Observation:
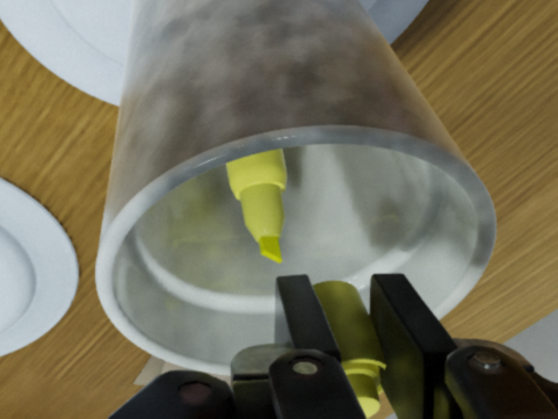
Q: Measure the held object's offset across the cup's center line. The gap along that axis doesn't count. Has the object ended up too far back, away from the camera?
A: Yes
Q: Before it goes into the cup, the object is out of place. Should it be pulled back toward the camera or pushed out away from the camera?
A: Pulled back
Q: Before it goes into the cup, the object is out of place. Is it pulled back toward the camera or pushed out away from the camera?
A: Pushed out
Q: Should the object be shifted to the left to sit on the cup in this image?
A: Yes
